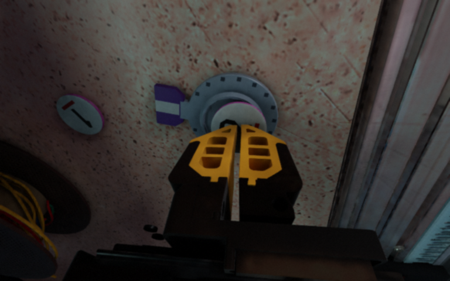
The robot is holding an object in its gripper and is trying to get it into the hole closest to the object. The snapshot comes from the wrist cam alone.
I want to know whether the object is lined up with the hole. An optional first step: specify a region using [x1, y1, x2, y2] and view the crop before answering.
[170, 50, 290, 170]
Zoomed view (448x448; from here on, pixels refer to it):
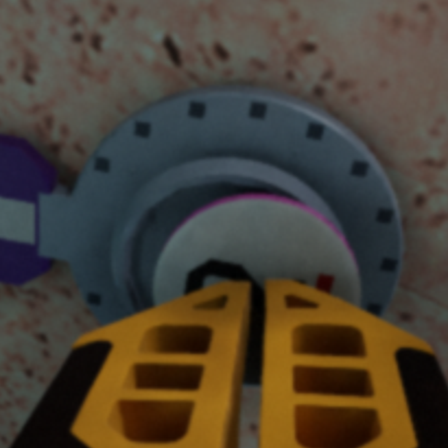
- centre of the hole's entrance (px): (226,279)
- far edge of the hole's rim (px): (215,359)
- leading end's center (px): (256,290)
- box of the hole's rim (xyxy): [126, 185, 331, 358]

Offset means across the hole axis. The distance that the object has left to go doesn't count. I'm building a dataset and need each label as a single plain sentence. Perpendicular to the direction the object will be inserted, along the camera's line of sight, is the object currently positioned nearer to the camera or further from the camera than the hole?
It is positioned nearer to the camera.

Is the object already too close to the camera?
Yes

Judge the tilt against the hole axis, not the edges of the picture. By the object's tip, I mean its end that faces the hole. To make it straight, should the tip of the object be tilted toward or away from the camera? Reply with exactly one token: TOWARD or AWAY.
TOWARD

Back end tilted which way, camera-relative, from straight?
Toward the camera.
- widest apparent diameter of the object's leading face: 204 px
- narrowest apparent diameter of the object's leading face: 182 px
